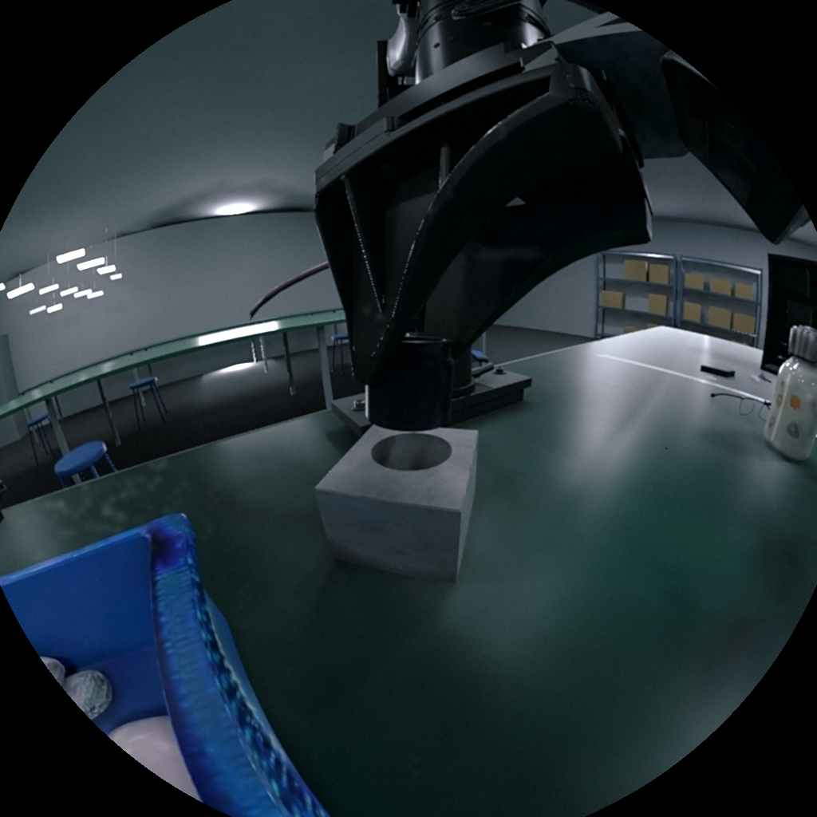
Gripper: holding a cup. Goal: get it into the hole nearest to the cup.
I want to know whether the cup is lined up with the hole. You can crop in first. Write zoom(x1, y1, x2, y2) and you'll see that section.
zoom(260, 290, 520, 550)
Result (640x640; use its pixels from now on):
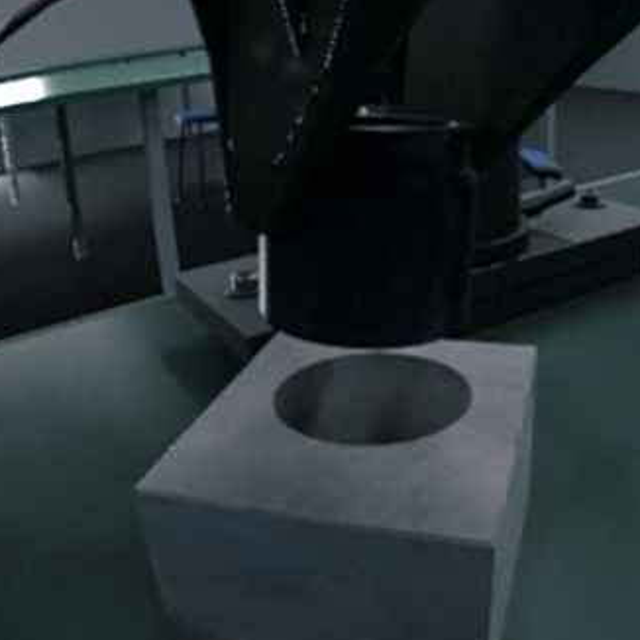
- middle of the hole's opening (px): (372, 394)
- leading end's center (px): (363, 315)
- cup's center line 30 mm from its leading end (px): (368, 154)
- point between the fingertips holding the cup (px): (377, 221)
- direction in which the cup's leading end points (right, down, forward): [-0.02, 0.95, 0.30]
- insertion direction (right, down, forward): [0.05, 0.93, 0.36]
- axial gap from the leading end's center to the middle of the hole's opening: 19.6 mm
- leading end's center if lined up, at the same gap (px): (367, 304)
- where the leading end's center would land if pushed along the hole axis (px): (369, 406)
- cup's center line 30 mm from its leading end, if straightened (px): (354, 156)
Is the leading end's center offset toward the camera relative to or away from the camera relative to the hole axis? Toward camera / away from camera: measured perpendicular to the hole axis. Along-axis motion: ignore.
toward
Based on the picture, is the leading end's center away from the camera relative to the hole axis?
no
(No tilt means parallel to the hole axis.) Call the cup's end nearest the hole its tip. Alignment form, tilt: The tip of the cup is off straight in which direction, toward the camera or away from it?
The tip is off straight by 3° toward the camera.
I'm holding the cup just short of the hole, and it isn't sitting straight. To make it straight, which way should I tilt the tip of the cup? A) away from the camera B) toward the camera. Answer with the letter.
A
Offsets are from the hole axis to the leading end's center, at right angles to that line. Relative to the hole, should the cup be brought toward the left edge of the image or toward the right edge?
It should be brought toward the right edge.
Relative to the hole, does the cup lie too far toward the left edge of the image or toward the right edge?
It lies too far toward the left edge.
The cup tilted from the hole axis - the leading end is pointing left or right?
left
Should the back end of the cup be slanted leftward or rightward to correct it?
It should be slanted leftward.
